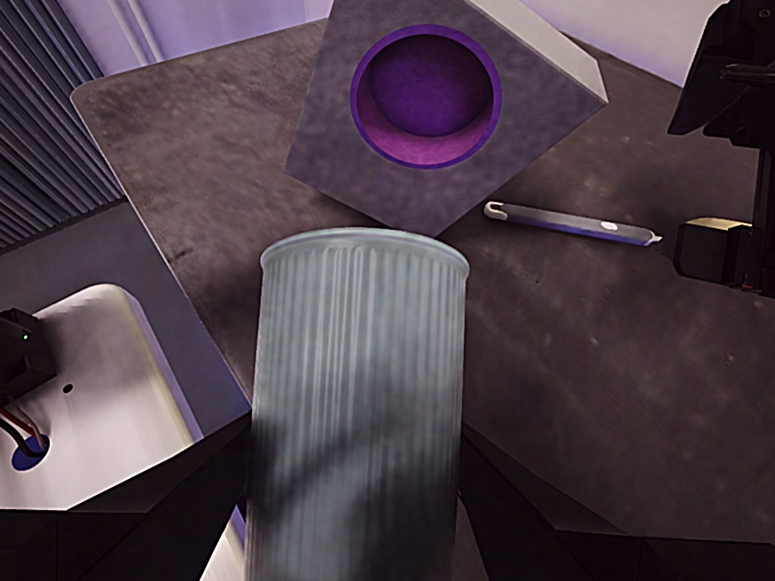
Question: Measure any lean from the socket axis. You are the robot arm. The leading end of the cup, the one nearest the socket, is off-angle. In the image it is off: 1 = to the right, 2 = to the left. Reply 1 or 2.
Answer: 2
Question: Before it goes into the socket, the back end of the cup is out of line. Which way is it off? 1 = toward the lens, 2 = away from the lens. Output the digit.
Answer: 2
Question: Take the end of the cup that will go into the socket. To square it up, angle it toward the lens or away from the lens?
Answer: Away from the lens
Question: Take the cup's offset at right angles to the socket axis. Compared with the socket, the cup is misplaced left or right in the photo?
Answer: Left
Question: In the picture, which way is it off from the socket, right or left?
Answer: left
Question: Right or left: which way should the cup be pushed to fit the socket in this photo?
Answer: It should be pushed to the right.
